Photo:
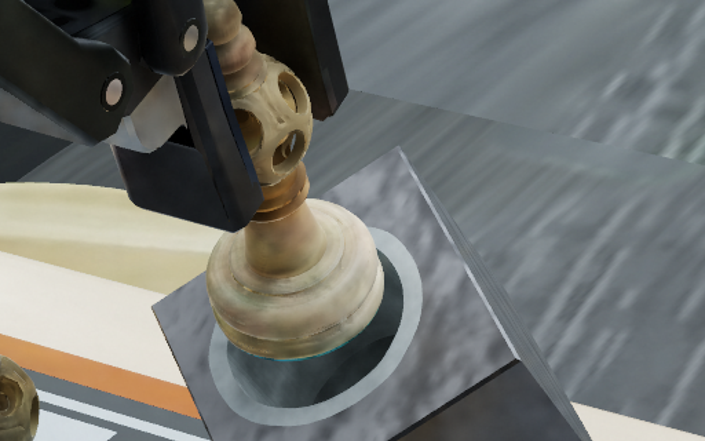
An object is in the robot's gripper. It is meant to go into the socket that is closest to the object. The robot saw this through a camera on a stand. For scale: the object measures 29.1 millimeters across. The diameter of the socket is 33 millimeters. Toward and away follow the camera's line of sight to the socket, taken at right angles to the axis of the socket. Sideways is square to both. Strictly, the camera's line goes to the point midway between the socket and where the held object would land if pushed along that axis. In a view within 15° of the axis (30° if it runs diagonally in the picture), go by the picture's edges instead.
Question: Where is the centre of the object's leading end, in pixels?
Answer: (301, 298)

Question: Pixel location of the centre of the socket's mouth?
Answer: (314, 323)

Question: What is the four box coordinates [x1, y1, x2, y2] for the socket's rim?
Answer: [227, 241, 403, 407]

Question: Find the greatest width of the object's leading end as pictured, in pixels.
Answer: 171

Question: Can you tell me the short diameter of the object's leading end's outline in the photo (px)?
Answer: 125

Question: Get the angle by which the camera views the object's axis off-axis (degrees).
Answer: 43

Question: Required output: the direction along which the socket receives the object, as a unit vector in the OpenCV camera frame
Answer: [0.41, 0.53, 0.74]

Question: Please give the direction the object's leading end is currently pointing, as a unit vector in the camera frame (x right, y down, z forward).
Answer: [0.17, 0.66, 0.73]

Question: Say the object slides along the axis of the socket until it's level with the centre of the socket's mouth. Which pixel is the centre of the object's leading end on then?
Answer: (315, 315)

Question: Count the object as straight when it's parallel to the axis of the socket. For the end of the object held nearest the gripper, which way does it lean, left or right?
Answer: right

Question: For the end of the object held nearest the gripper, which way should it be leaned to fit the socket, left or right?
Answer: left

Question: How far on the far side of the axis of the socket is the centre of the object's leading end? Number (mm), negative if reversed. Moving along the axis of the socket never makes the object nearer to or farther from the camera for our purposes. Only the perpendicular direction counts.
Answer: +1

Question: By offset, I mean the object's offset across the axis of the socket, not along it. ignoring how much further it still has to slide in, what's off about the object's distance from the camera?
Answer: it's too far
